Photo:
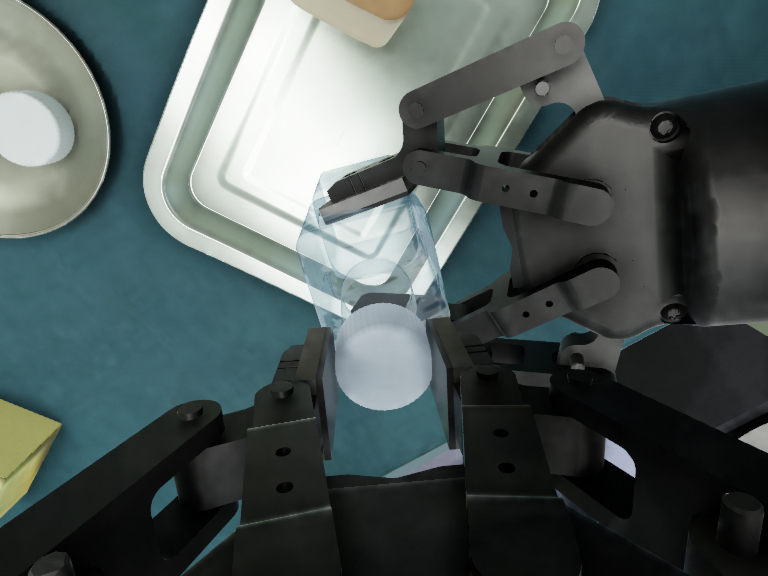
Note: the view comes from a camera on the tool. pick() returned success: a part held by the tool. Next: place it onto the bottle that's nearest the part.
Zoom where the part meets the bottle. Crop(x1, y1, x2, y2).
crop(200, 240, 470, 510)
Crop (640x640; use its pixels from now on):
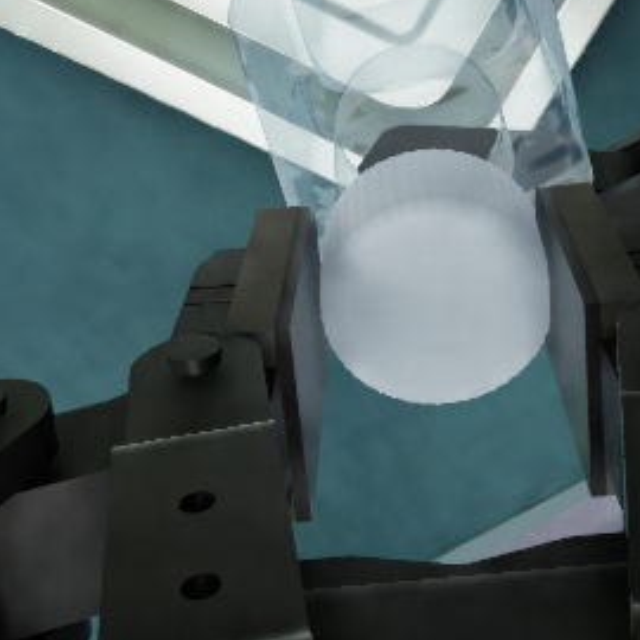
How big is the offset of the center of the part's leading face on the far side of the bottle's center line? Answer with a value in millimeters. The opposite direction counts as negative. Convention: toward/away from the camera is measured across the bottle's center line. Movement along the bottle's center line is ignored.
11.2
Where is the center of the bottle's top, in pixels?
(417, 116)
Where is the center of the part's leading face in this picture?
(432, 248)
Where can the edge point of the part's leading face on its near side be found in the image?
(420, 148)
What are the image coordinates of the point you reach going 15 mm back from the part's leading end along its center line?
(438, 306)
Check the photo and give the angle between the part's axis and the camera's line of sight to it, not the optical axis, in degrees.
28 degrees
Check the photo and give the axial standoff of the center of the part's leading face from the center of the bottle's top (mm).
20.2 mm
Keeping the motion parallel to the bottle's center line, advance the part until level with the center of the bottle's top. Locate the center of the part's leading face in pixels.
(424, 186)
